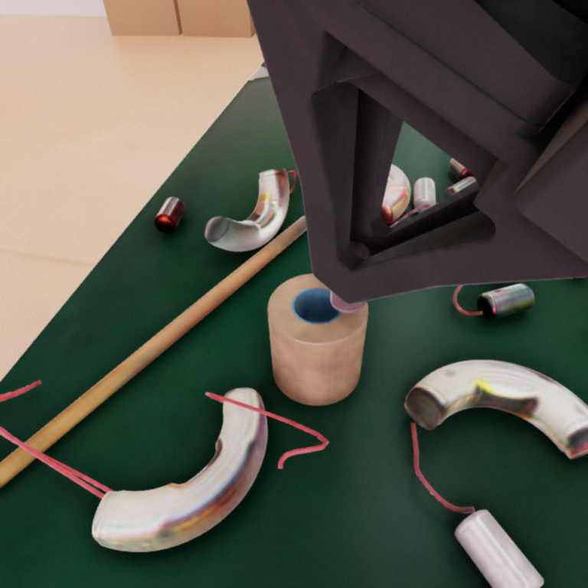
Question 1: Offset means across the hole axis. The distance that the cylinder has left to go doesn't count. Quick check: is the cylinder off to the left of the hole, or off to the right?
It's off to the right.
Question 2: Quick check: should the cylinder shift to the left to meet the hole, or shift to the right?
It should shift to the left.
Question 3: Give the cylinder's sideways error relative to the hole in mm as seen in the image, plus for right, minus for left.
+9.3 mm
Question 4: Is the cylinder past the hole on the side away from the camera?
No
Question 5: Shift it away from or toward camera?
Away
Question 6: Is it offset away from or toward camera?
Toward
